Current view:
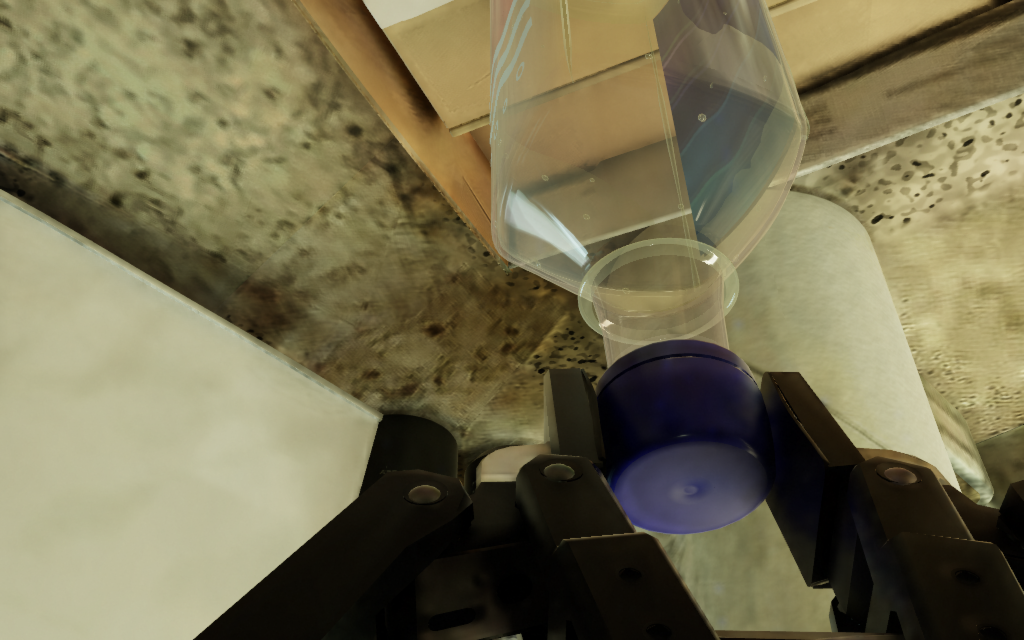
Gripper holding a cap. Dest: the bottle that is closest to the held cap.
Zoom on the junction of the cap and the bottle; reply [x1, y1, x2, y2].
[530, 310, 810, 590]
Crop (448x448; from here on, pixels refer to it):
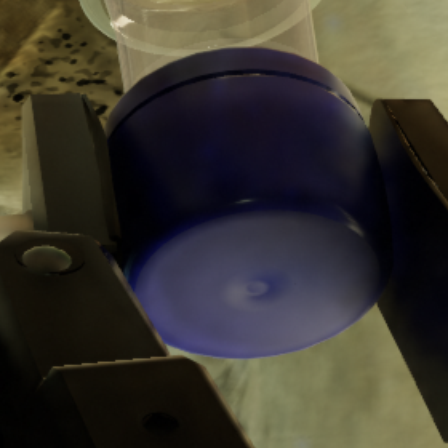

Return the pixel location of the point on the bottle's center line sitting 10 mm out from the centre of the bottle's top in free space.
[234, 170]

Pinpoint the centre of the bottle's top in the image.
[223, 98]

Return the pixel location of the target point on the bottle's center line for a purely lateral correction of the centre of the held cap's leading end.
[228, 131]

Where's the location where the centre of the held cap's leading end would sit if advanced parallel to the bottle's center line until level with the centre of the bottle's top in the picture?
[223, 101]

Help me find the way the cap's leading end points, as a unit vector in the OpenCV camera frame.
[0.00, -0.68, 0.73]

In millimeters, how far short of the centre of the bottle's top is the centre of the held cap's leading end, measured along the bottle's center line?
4.7 mm

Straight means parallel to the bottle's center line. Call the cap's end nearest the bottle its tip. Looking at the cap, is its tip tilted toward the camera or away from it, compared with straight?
away

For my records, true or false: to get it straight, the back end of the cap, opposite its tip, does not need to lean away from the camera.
False

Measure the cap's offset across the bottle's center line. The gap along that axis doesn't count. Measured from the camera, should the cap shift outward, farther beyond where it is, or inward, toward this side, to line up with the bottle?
Inward

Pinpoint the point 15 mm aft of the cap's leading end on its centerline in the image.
[247, 237]

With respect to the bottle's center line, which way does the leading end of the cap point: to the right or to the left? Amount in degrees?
1° left

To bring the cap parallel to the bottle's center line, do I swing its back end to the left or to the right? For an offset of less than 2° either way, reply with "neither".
neither

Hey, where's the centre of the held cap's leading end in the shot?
[228, 135]

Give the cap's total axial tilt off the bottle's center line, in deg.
9
